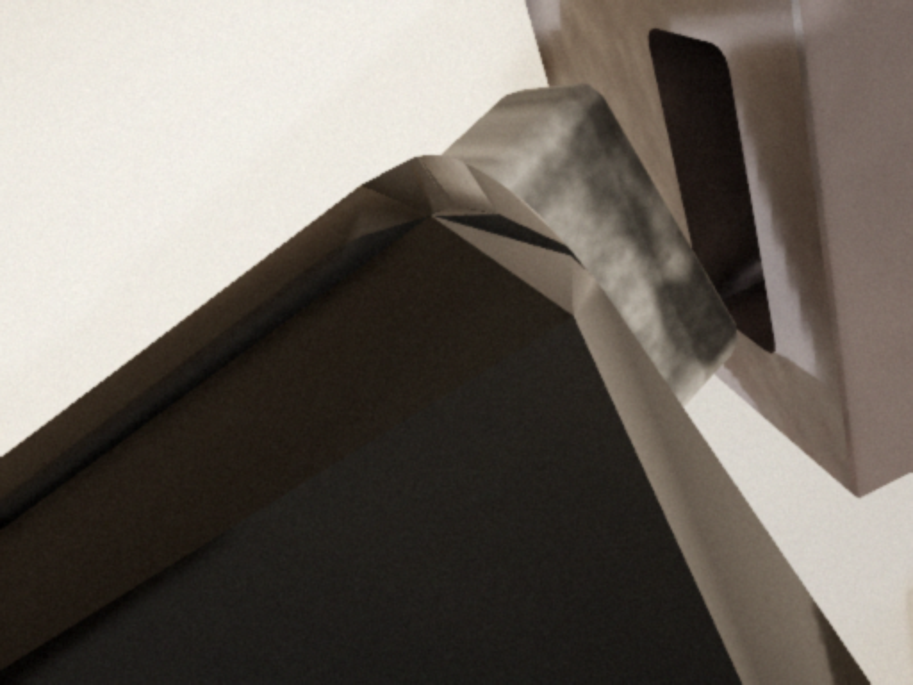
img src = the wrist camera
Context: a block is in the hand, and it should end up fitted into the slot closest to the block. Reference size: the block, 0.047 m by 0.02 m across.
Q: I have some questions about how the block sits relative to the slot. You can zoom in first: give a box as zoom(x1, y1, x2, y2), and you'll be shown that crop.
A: zoom(373, 0, 913, 540)
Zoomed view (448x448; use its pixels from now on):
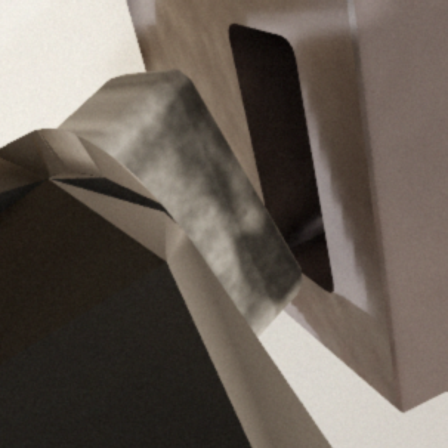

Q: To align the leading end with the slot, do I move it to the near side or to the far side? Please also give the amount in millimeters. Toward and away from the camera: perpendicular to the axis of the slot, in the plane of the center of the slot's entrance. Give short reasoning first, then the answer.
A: Leading end at (218, 176), slot at (282, 163)
Gap along the axis ≈ 11.5 mm
Pushed straight in, it lands at (276, 149)
Its miss has a component of 0.7 px to the near side
Scale that way ≈ 2.44 px/mm
Offset = 0.7 / 2.44 = 0.3 mm
Final answer: far side, 0.3 mm

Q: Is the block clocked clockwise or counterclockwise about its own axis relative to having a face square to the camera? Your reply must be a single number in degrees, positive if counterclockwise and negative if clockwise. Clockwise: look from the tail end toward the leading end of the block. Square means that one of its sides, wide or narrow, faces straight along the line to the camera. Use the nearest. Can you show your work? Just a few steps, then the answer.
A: Across its leading end, its midline runs from (151, 66) to (274, 269)
Square to the camera, that would run from (124, 85) to (313, 268)
So it's rolled about 30° clockwise
Final answer: -30

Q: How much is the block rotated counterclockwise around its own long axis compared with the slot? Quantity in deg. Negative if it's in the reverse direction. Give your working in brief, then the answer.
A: Across its leading end, its midline runs from (151, 66) to (274, 269)
Matched to the slot, that would run from (161, 65) to (264, 266)
So it's rolled about 7° counterclockwise
Final answer: 7

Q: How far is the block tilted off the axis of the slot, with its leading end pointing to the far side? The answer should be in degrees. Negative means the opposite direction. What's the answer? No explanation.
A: 9

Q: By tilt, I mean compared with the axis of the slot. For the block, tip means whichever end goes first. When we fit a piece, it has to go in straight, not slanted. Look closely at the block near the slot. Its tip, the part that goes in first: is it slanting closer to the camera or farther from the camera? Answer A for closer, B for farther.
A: B

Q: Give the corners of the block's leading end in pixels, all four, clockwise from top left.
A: (119, 70), (188, 61), (313, 279), (240, 261)

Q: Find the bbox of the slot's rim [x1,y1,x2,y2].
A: [225, 21, 336, 298]

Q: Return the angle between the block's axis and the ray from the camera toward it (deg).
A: 63°

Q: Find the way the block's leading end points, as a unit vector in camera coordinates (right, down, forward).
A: [0.69, -0.69, 0.22]

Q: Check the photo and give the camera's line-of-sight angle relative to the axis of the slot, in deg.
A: 66°

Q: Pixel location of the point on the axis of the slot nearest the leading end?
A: (223, 190)

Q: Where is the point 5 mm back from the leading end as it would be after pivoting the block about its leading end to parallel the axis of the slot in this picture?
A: (192, 188)
